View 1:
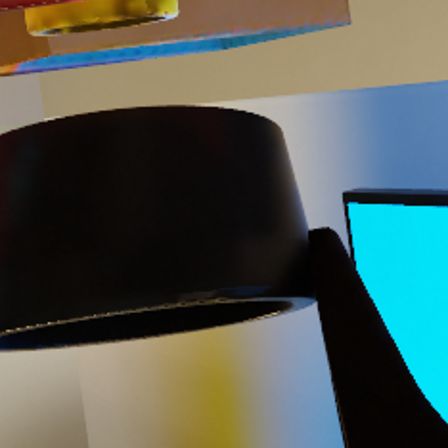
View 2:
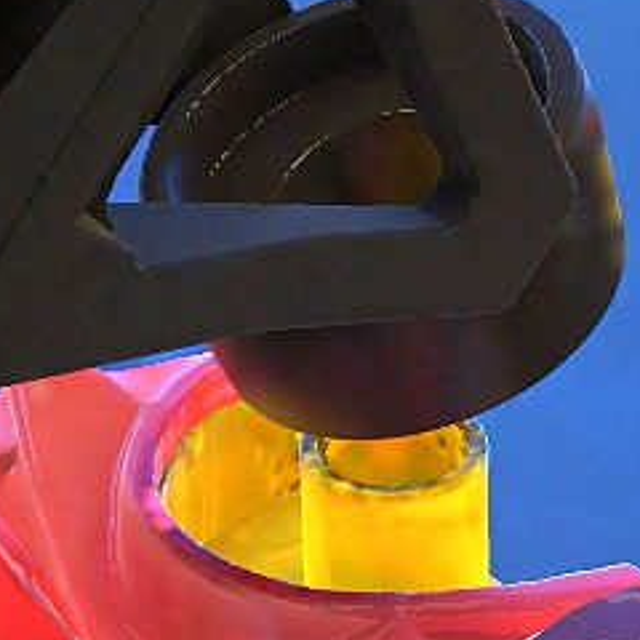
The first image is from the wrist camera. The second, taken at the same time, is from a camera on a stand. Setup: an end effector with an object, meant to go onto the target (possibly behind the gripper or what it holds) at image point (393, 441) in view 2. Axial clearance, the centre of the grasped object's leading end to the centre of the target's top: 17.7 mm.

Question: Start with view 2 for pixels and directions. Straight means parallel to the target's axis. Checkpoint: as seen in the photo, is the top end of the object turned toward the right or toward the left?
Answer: left
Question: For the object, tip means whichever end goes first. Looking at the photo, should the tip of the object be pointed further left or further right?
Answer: It should be pointed further left.
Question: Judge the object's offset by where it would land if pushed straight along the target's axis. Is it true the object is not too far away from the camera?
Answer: No
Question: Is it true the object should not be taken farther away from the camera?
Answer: Yes
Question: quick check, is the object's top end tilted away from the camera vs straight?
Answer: no
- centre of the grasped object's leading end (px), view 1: x=122, y=155
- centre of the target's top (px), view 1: x=104, y=25
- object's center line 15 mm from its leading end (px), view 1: x=134, y=265
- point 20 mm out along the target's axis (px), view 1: x=124, y=174
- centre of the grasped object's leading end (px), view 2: x=421, y=291
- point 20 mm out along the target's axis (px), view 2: x=390, y=280
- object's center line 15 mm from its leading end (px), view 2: x=378, y=184
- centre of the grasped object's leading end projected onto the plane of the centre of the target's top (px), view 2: x=423, y=433
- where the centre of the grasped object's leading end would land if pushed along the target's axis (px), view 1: x=105, y=27
